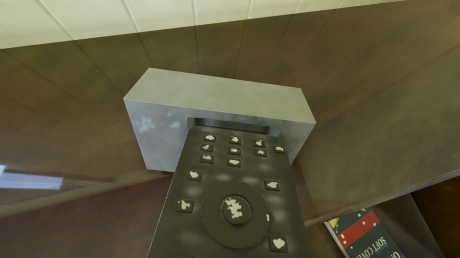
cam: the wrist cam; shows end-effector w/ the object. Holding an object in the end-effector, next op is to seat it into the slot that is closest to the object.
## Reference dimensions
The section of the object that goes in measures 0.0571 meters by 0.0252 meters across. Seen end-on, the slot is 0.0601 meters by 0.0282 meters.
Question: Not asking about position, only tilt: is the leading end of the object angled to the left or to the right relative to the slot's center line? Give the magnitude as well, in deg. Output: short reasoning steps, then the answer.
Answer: Leading end at (234, 143)
50 mm back along its center line: (231, 226)
If it were straight, that would be at (231, 227)
The difference has a component of 0.2 px to the left
At about 2.29 px/mm, that's 0.2 / 2.29 = 0.1 mm
Its tail end leans asin(0.1 / 50) = 0° that way
Answer: 0°
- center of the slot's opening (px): (232, 137)
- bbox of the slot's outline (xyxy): [186, 115, 282, 155]
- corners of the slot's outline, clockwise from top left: (186, 115), (282, 127), (269, 155), (188, 145)
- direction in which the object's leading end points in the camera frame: [0.05, -0.67, 0.74]
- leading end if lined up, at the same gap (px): (231, 145)
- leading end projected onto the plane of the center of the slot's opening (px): (235, 134)
